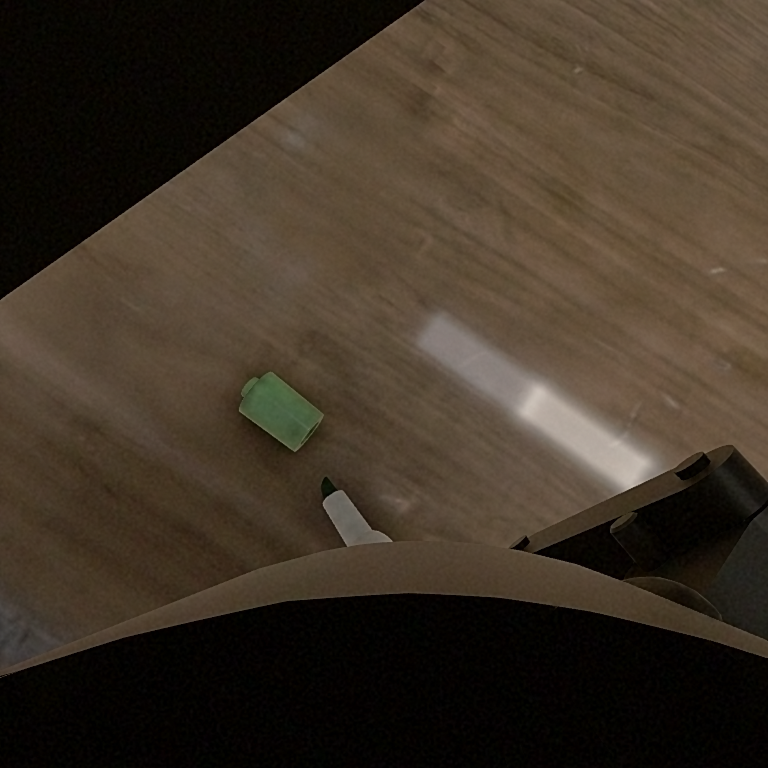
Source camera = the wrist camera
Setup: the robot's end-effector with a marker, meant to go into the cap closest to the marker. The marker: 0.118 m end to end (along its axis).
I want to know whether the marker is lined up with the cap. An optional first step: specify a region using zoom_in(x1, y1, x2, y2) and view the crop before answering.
zoom_in(230, 320, 450, 540)
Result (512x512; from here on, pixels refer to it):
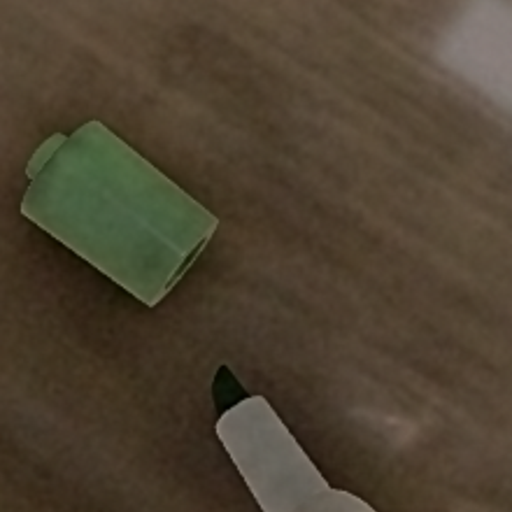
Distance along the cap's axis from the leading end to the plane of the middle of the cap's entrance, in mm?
13 mm
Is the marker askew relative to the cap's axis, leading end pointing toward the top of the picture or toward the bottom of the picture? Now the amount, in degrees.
16.7° up
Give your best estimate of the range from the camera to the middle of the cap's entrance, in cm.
18.1 cm
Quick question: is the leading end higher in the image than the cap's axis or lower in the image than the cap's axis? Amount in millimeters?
9 mm lower
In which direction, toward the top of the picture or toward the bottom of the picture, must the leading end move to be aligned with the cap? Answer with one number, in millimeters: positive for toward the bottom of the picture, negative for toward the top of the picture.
-9
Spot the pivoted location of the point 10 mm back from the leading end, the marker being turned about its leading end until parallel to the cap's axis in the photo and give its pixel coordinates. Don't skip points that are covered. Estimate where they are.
[272, 413]
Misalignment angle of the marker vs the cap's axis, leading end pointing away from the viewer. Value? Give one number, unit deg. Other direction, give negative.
17.4
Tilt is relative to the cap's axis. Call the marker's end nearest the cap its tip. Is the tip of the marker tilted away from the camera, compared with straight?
Yes
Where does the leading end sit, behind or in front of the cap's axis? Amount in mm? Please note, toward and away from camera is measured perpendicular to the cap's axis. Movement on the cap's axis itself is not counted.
Unclear from this view: probably between 4 mm in front and 10 mm behind. I'd look again from closer, or from another side.
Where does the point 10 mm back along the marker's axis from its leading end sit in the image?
[255, 427]
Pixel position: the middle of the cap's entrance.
[185, 263]
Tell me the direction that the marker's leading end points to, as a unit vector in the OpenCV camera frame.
[-0.57, -0.73, 0.37]
